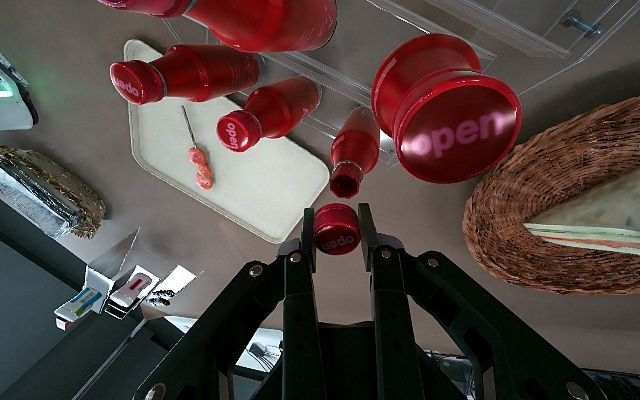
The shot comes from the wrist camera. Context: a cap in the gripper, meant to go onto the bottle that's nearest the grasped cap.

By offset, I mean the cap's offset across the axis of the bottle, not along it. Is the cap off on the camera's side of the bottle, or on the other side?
the other side

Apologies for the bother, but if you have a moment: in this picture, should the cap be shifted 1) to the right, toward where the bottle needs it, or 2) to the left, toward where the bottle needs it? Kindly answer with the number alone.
2

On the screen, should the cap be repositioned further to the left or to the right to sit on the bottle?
It should be repositioned further to the left.

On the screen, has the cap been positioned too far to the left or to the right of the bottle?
It has been positioned too far to the right.

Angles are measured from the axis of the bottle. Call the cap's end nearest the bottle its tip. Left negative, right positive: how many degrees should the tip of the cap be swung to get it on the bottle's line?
13°

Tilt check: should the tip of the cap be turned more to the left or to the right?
right

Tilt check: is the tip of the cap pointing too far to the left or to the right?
left
